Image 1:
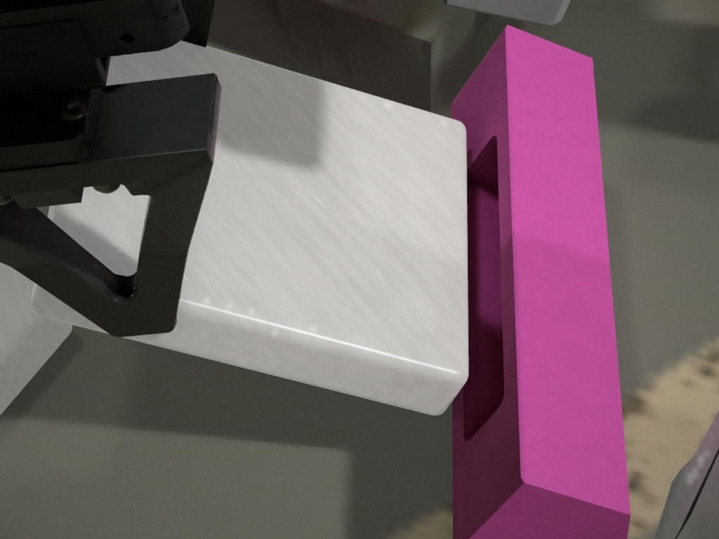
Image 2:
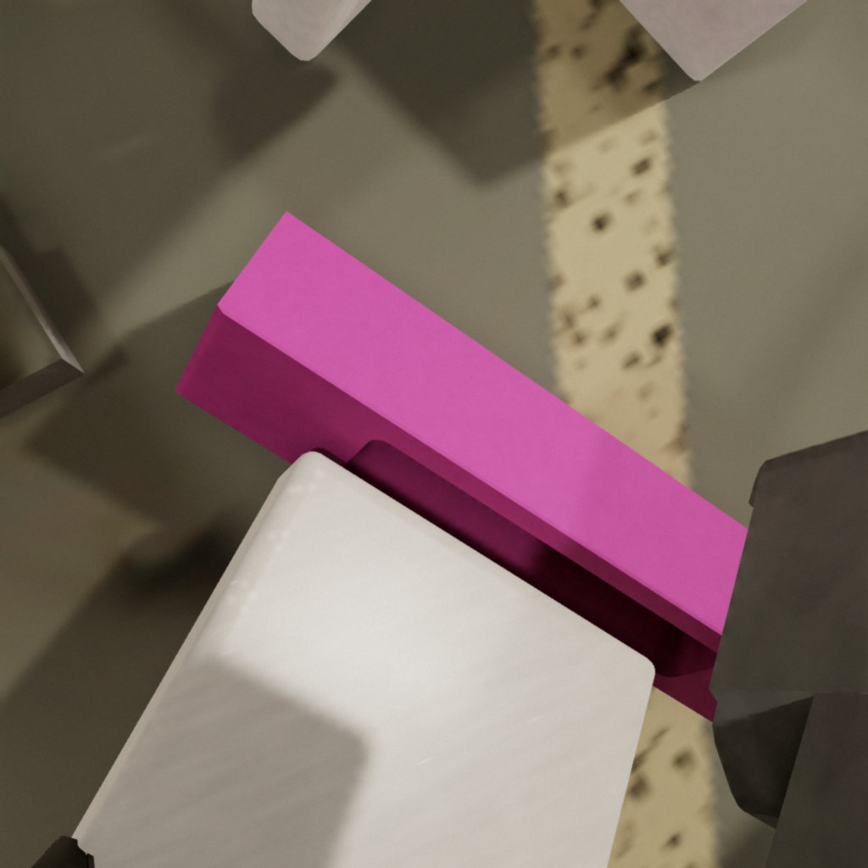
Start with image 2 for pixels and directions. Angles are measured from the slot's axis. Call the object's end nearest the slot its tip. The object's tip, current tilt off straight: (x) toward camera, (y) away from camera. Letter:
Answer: x

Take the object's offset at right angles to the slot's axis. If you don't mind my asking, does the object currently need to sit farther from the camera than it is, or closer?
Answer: closer

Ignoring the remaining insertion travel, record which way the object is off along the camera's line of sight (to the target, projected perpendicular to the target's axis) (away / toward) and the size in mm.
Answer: Away, 2 mm

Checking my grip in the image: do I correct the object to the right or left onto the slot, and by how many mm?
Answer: Right, 11 mm

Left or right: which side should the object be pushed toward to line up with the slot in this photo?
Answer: right

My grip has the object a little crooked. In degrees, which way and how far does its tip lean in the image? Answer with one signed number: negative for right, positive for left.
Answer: -1.8°
